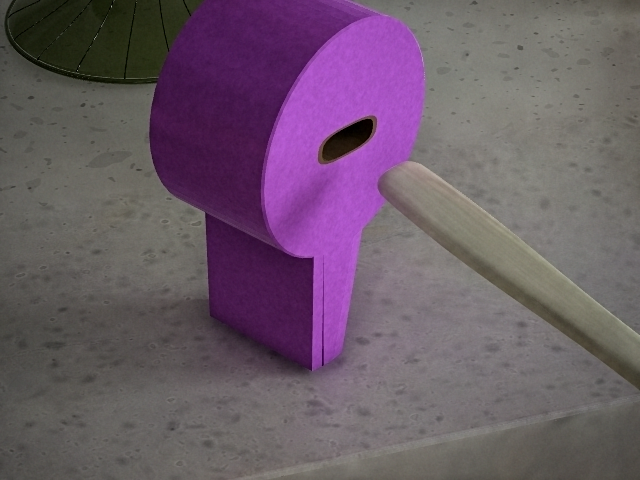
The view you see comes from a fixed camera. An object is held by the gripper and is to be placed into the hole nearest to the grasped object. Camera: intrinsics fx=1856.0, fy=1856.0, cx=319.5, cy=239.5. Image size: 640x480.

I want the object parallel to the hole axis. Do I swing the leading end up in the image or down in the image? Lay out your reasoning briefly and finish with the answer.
Leading end at (390, 171)
50 mm back along its center line: (526, 277)
If it were straight, that would be at (538, 238)
The difference has a component of 41.2 px down in the image
At about 3.74 px/mm, that's 41.2 / 3.74 = 11.0 mm
Its rear end leans asin(11.0 / 50) = 13° that way, so its leading end points up in the image
So: Down

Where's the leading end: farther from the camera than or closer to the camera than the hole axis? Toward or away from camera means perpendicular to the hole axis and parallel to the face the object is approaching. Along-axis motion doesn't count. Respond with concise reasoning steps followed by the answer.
Leading end at (390, 171), hole at (347, 139)
Gap along the axis ≈ 15.1 mm
Pushed straight in, it lands at (348, 151)
Its miss has a component of 5.9 px farther from the camera
Scale that way ≈ 1.86 px/mm
Offset = 5.9 / 1.86 = 3.2 mm
So: Farther

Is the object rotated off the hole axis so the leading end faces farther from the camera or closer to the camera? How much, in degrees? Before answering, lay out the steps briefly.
If it were straight, the object would be seen about 60° from end-on
It's seen about 69° from end-on
Its rear end leans 69 - 60 = 9° farther from the camera, so its leading end points closer to the camera
So: Closer, 9 deg

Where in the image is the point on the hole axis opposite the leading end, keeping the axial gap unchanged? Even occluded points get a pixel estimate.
(390, 158)
